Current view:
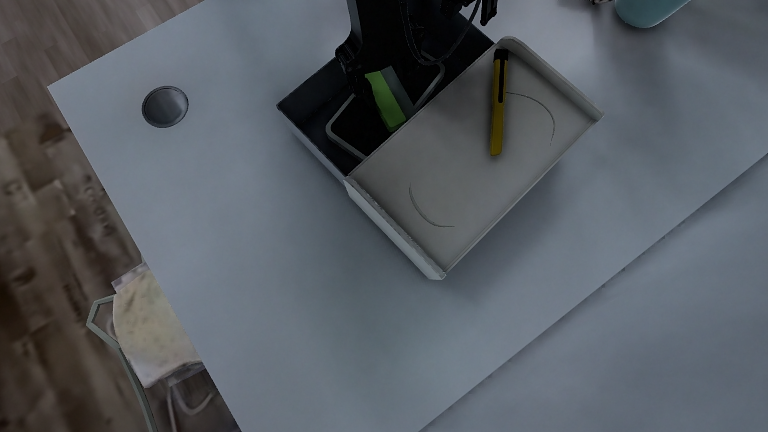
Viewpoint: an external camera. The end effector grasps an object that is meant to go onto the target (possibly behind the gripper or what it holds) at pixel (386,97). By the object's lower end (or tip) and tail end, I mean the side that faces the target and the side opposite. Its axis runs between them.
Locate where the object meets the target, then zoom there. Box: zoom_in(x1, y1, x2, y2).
zoom_in(280, 0, 520, 240)
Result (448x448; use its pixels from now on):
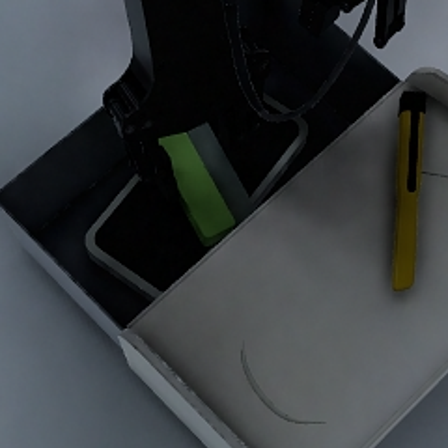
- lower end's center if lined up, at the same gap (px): (199, 176)

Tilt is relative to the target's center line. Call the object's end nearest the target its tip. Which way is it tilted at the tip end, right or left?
left

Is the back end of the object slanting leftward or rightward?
It slants rightward.
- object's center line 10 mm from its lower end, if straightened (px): (199, 168)
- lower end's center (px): (199, 177)
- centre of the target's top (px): (198, 182)
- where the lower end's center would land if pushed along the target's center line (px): (199, 184)

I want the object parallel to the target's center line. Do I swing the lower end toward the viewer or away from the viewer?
toward

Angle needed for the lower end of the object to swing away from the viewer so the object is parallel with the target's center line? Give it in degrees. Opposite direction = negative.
-5
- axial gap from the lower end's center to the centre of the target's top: 0.0074 m
